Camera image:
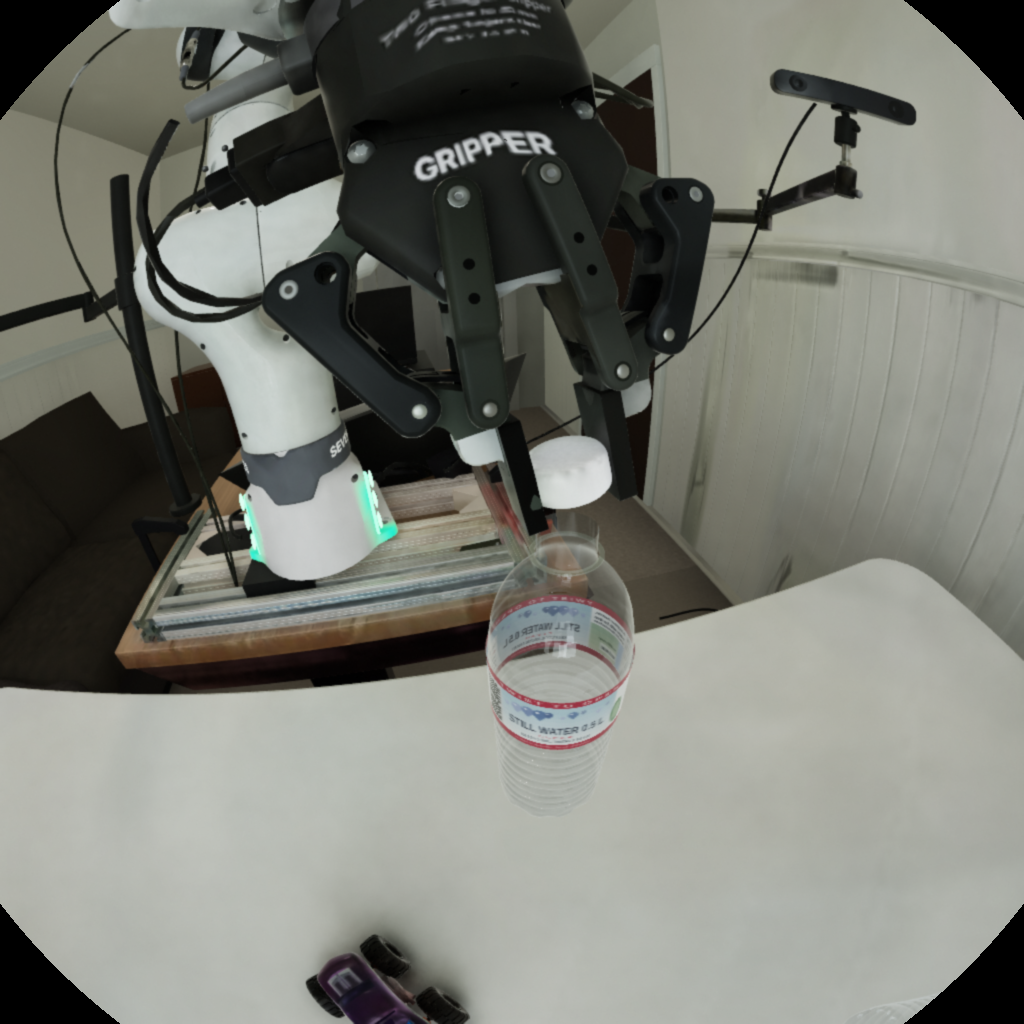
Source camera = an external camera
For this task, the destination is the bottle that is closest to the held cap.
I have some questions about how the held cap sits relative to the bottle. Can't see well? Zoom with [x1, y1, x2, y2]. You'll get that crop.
[500, 420, 660, 580]
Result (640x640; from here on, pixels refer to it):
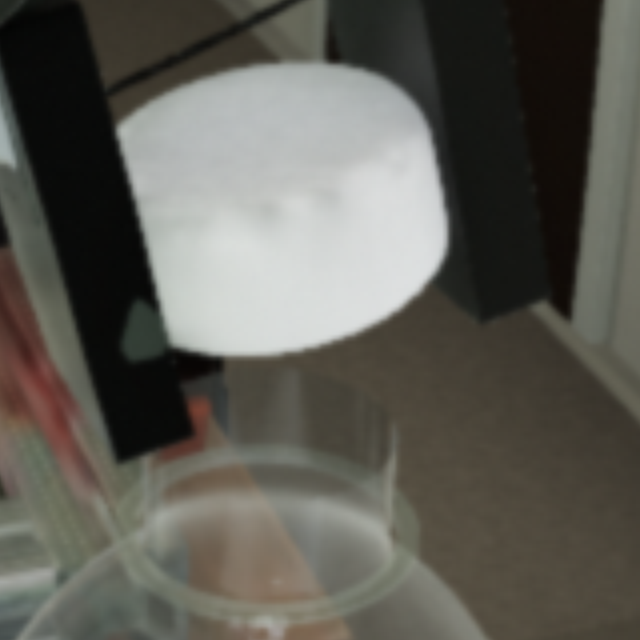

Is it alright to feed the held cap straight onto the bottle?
Not yet. Tilt the held cap's top 11° right and 7° away from the camera, pivoting on its lower end. Then slide it straight on.

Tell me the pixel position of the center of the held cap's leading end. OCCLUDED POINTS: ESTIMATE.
[278, 257]

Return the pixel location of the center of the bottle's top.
[270, 430]

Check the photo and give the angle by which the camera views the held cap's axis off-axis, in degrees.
58

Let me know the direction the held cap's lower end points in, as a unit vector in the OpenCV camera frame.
[0.24, 0.80, 0.55]

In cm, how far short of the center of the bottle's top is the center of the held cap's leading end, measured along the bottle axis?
1.71 cm

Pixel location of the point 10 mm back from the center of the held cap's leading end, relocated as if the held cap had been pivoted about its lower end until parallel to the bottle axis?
[281, 145]

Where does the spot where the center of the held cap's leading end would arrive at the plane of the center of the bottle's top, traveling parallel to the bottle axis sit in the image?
[273, 432]

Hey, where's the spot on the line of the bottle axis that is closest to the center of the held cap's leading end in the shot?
[275, 254]
